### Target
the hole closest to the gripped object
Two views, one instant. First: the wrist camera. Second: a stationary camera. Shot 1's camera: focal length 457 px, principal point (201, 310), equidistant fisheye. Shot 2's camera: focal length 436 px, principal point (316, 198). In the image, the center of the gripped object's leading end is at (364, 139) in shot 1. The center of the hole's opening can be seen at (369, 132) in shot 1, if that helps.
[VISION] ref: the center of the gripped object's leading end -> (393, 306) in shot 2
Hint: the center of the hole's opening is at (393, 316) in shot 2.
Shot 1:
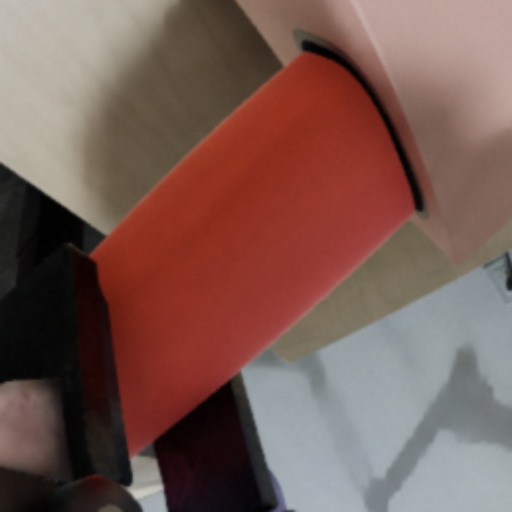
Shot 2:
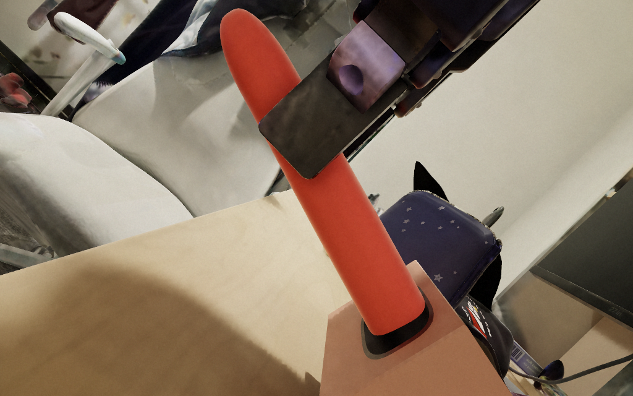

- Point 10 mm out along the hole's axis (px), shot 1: (331, 165)
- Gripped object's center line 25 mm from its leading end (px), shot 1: (266, 230)
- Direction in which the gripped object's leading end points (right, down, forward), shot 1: [0.72, -0.67, -0.19]
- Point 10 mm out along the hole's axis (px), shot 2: (376, 291)
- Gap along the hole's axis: 2.3 mm
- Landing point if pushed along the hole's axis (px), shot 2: (397, 312)
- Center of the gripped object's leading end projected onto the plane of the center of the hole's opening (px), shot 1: (373, 132)
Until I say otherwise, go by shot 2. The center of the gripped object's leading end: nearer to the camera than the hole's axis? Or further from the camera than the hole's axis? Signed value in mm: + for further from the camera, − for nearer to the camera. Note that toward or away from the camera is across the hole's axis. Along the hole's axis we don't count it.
1.1
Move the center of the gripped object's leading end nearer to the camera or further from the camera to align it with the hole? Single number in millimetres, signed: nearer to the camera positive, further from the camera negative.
1.1
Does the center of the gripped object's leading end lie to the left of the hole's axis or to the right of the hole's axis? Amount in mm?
1.9 mm right
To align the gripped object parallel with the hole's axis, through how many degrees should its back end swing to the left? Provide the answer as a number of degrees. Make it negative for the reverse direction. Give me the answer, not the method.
5
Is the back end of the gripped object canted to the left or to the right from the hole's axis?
Right
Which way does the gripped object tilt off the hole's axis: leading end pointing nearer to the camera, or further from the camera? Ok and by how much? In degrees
1 degree nearer
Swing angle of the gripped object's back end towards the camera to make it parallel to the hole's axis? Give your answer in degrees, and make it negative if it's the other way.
1
